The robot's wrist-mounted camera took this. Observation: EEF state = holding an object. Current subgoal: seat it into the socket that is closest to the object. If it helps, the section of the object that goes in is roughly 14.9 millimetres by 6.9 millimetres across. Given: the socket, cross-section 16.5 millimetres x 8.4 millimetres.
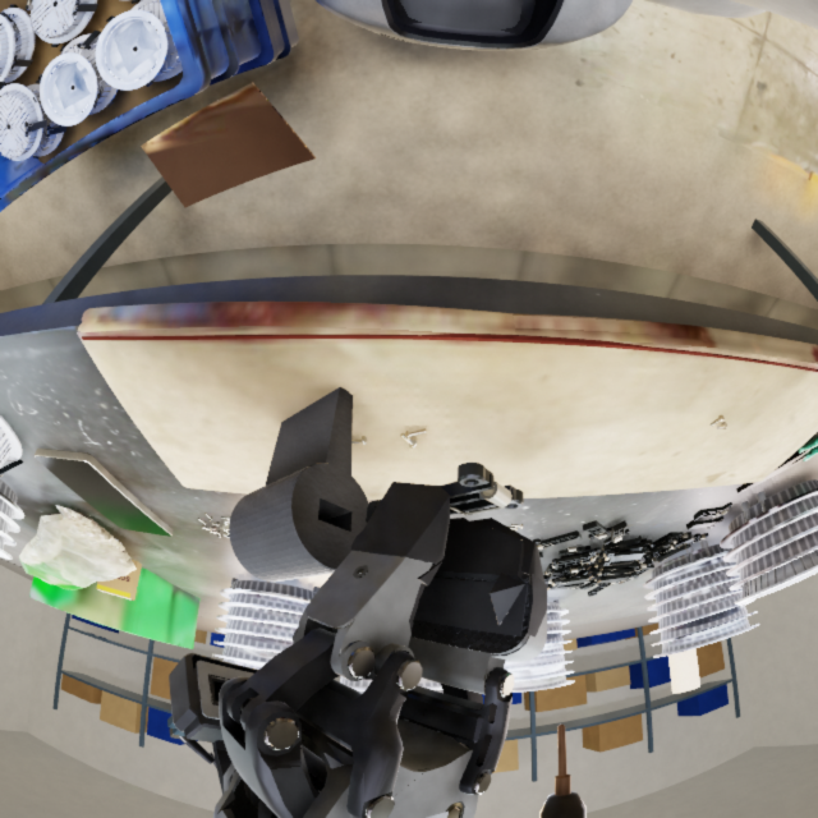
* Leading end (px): (380, 517)
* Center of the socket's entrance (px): (335, 515)
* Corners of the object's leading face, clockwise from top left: (366, 502), (395, 514), (394, 532), (364, 521)
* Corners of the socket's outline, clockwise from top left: (320, 498), (352, 511), (350, 531), (318, 519)
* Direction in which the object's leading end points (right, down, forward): [-0.77, 0.30, 0.57]
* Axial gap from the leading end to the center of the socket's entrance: 18.7 mm
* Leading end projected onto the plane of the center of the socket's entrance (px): (344, 528)
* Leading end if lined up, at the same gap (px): (371, 503)
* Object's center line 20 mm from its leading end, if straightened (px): (426, 503)
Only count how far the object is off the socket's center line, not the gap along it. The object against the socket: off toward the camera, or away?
away
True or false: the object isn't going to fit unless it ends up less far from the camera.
True
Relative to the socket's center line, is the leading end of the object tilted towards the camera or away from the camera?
Away
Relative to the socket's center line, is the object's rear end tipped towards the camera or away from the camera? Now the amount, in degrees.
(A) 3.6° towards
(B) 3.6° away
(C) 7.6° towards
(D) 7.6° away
A
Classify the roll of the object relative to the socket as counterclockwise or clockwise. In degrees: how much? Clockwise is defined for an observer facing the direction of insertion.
1.1° counterclockwise
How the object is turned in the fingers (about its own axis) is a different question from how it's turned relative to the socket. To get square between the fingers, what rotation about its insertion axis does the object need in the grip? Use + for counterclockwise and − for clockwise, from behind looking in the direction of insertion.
-6.8°
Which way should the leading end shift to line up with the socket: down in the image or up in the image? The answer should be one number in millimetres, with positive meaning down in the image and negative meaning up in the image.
-5.6
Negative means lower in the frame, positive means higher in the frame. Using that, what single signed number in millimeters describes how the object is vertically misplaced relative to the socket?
-5.6 mm
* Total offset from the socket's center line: 6.1 mm
